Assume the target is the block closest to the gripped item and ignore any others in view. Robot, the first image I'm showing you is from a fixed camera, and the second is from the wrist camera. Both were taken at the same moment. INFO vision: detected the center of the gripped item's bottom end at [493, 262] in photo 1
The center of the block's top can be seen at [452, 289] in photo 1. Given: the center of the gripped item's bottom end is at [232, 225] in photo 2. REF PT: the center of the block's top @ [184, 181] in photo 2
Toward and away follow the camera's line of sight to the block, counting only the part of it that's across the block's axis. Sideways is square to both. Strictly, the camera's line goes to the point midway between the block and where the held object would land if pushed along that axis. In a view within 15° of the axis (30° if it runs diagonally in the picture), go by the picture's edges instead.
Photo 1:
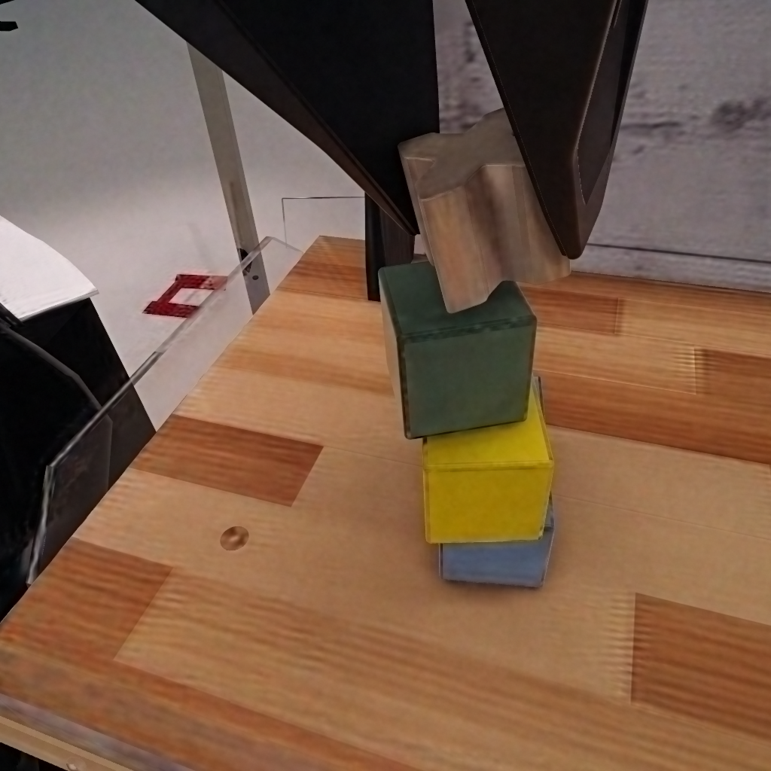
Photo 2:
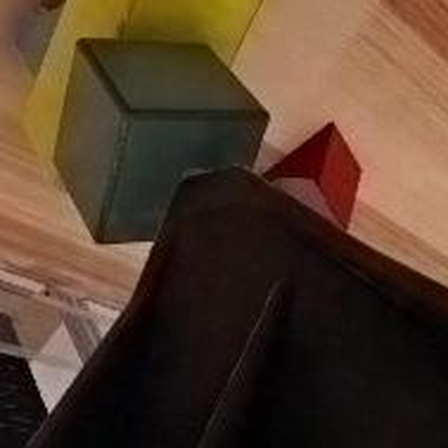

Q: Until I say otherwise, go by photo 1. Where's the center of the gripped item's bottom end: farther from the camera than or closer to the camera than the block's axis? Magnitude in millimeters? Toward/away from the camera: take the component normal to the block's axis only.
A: 2.1 mm closer
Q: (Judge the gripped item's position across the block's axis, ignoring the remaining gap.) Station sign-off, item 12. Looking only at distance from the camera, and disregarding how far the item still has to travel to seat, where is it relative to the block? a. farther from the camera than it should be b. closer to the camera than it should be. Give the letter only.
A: b
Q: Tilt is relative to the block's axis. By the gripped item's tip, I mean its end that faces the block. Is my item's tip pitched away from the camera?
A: Yes.
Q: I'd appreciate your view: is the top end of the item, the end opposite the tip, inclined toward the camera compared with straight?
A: Yes
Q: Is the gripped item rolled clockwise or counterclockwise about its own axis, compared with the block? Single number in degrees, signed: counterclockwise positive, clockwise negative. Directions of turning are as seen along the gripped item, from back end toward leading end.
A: +1
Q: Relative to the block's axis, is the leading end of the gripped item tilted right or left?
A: Right
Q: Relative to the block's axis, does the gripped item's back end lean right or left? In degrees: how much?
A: 11 degrees left
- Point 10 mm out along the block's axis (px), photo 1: [453, 248]
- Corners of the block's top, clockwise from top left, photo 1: [376, 265], [499, 248], [540, 318], [396, 338]
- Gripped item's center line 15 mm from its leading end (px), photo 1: [482, 197]
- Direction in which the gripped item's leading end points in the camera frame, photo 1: [0.26, 0.68, 0.69]
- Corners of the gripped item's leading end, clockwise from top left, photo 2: [182, 165], [314, 178], [275, 276], [152, 270]
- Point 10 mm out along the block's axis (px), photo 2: [206, 214]
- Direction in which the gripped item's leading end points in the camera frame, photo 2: [-0.23, -0.65, 0.72]
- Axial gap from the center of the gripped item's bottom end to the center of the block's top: 8.1 mm
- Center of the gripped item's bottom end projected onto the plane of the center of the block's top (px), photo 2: [213, 199]
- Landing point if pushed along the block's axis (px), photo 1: [491, 295]
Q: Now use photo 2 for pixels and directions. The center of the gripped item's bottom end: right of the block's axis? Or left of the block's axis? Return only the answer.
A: Right
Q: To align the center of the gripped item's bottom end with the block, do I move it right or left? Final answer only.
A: Left
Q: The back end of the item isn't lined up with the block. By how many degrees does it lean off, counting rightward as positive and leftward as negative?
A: -10°
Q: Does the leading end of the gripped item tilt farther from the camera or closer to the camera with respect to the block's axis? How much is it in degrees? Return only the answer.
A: 7 degrees farther
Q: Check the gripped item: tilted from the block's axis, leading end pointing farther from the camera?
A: Yes
